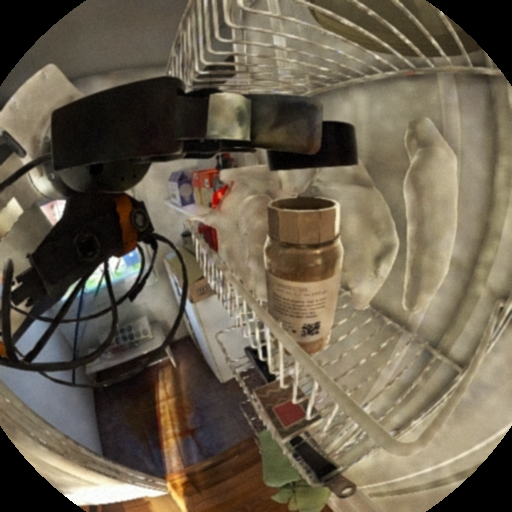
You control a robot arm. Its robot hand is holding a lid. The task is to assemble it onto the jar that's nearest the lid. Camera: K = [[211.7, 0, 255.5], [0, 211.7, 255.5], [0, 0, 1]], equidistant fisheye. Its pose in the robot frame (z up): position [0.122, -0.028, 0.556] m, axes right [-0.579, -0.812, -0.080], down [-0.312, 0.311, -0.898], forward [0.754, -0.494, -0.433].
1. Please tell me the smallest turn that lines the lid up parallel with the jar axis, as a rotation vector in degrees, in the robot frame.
[2, -3, 0]
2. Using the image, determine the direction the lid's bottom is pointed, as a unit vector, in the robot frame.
[-0.06, -0.04, -1.00]
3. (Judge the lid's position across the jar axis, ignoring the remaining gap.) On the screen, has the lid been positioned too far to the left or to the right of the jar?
It has been positioned too far to the right.
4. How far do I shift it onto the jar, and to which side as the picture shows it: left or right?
5.7 mm to the left
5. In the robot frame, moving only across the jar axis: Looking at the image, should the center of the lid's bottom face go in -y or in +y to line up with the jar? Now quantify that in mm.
0.1 mm +y
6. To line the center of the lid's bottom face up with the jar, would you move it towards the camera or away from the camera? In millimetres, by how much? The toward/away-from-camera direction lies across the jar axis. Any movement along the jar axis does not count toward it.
Hard to tell from this view: somewhere between 4.0 mm towards and 7.0 mm away. A closer look or another angle would help.
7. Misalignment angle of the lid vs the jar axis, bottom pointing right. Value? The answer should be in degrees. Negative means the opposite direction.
+4
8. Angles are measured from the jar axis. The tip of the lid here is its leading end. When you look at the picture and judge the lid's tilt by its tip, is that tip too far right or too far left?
The tip is too far right.
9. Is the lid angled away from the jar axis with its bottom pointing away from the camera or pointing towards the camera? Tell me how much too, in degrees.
0°
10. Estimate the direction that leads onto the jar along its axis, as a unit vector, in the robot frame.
[0.00, 0.00, -1.00]
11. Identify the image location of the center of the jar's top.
[303, 202]
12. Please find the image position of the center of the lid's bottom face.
[313, 166]
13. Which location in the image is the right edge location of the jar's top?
[339, 203]
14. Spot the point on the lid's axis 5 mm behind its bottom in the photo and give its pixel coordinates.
[312, 156]
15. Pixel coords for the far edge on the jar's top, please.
[303, 196]
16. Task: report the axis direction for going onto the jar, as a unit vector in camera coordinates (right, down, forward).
[0.08, 0.90, 0.43]
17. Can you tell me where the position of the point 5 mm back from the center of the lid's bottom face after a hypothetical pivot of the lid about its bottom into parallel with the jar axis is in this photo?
[313, 156]
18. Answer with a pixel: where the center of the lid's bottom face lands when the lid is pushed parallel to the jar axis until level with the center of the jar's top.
[314, 204]
